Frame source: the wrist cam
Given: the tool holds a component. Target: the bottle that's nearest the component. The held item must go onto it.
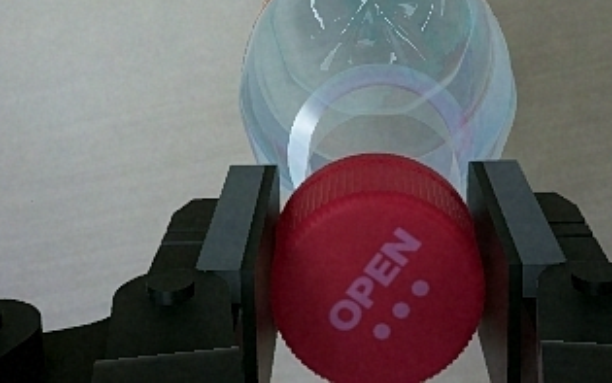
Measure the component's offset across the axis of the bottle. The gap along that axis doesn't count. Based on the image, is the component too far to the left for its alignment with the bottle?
Yes
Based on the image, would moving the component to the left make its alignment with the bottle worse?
Yes
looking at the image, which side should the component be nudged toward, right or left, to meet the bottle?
right
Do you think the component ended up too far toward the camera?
No
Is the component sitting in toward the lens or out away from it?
out
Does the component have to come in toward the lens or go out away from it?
in
